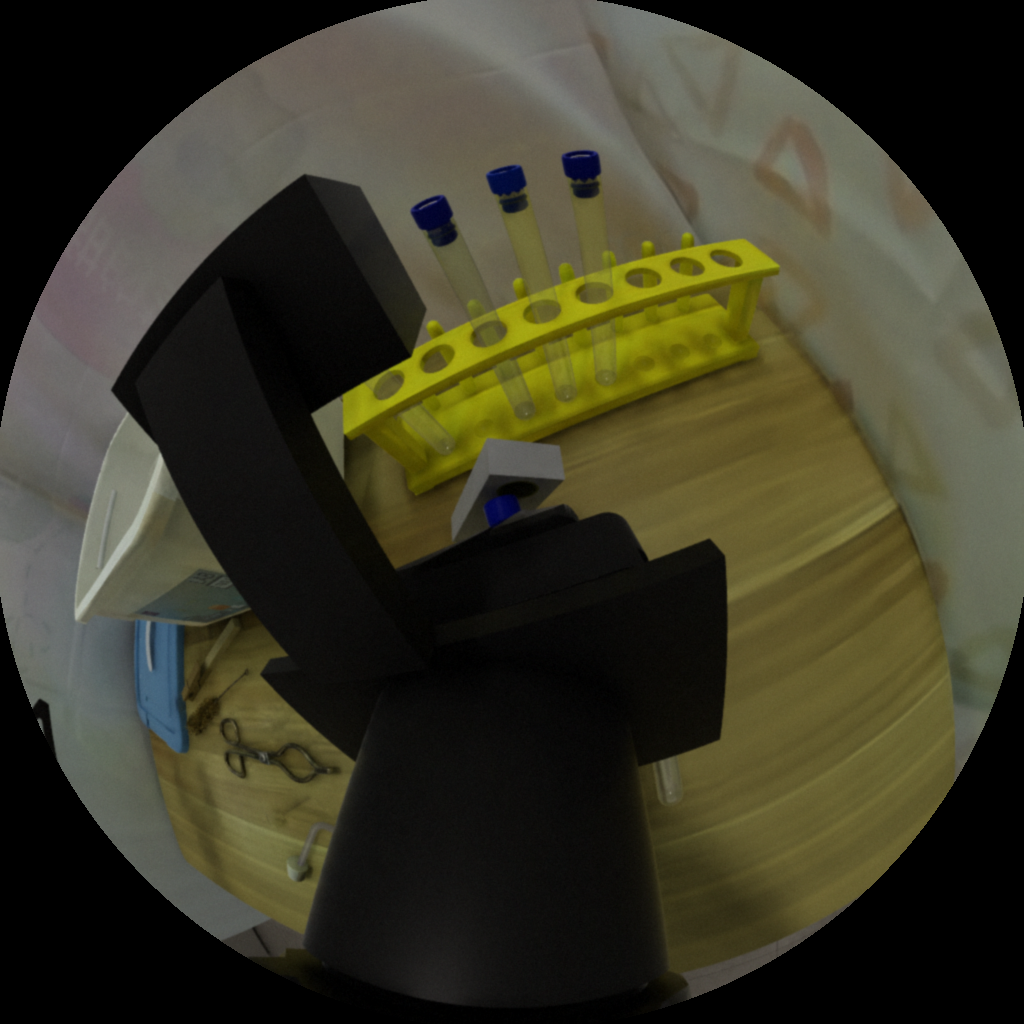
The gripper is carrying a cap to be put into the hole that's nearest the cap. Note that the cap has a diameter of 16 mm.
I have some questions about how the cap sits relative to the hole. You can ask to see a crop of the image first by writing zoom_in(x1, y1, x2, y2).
zoom_in(440, 430, 570, 560)
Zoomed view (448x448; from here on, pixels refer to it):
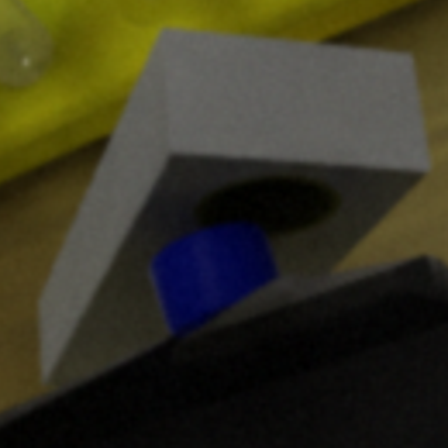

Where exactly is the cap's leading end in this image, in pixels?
(205, 246)

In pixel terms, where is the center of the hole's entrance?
(267, 208)

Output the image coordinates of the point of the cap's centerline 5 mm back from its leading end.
(217, 281)

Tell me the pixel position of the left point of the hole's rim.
(201, 214)

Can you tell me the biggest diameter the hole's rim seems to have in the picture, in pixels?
132

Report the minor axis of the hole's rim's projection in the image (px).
55

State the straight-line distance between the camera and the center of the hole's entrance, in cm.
15.9 cm

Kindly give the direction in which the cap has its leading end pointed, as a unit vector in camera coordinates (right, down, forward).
[-0.32, -0.92, 0.24]

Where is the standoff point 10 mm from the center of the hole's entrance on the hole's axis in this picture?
(274, 280)

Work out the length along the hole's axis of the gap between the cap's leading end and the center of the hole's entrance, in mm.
2.8

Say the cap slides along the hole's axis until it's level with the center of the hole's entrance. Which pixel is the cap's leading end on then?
(204, 227)

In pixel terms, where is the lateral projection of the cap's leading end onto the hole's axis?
(269, 228)

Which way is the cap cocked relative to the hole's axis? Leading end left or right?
left

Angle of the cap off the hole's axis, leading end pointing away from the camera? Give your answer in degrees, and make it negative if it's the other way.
-7

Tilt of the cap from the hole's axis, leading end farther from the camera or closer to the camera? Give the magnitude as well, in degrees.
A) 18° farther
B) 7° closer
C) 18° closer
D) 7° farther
B

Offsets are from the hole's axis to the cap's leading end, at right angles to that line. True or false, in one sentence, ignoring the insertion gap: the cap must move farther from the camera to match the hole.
False, it must not move farther from the camera.
